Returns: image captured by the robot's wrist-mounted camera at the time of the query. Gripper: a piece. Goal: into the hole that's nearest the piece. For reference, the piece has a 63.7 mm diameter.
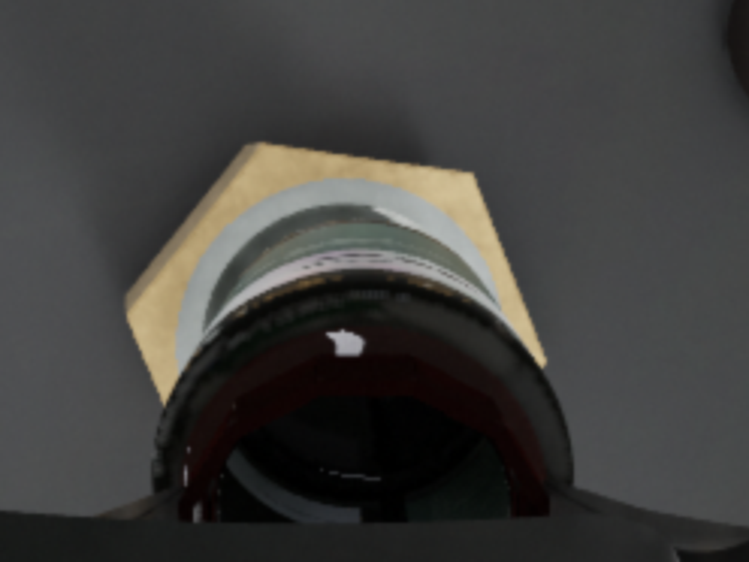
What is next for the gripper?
Swing the piece's tail end 11° to the right and 4° toward the top of the picture, pivoting on its leading end. Then push it straight in.
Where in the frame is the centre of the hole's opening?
(344, 343)
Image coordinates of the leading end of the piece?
(359, 357)
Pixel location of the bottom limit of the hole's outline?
(344, 478)
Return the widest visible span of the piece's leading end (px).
272 px
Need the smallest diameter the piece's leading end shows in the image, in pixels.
258 px
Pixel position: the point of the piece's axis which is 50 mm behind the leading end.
(361, 420)
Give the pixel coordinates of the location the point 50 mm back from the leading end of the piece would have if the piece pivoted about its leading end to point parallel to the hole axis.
(415, 402)
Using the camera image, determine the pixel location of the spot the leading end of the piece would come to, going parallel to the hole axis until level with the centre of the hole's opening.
(339, 341)
